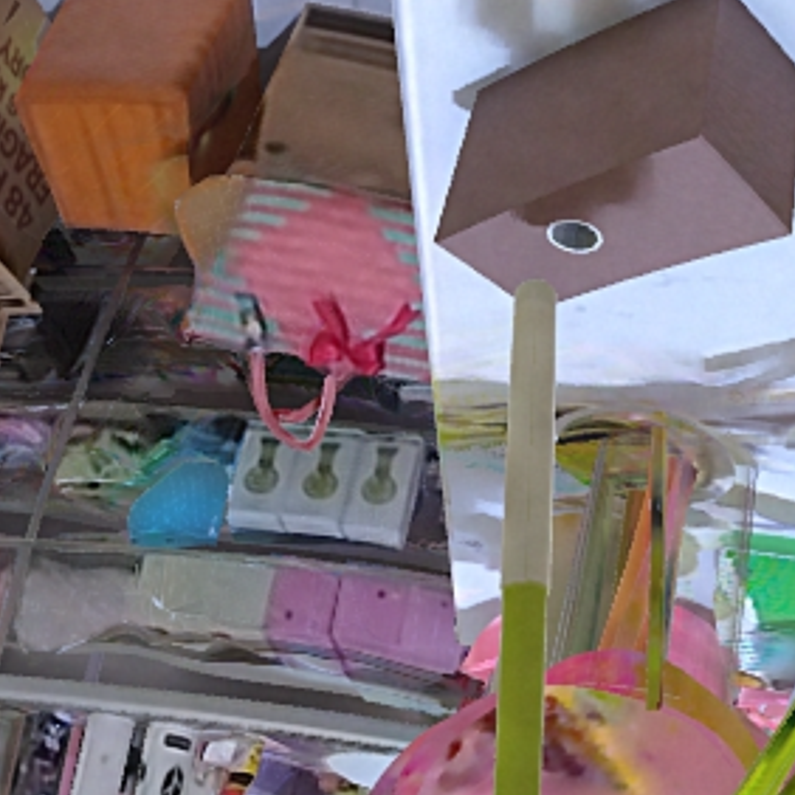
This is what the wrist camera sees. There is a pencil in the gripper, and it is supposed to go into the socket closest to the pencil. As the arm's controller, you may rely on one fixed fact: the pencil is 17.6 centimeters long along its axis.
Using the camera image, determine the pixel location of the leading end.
(535, 287)
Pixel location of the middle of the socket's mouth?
(574, 236)
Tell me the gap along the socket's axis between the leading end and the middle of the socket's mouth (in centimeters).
1.88 cm
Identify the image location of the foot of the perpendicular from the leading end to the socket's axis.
(559, 309)
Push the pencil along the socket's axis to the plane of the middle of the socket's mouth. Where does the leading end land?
(552, 214)
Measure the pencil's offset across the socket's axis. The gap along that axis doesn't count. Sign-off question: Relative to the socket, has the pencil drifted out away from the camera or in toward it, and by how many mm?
In toward the camera, 5.6 mm
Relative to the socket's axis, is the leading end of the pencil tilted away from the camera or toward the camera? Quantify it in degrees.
away, 5°
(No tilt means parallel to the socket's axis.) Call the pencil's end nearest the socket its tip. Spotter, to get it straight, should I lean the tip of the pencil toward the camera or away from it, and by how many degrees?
Toward the camera, 5°
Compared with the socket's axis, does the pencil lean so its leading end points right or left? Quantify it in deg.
left, 7°
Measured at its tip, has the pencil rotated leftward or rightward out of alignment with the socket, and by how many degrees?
Leftward, 7°
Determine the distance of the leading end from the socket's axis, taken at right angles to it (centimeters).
0.74 cm
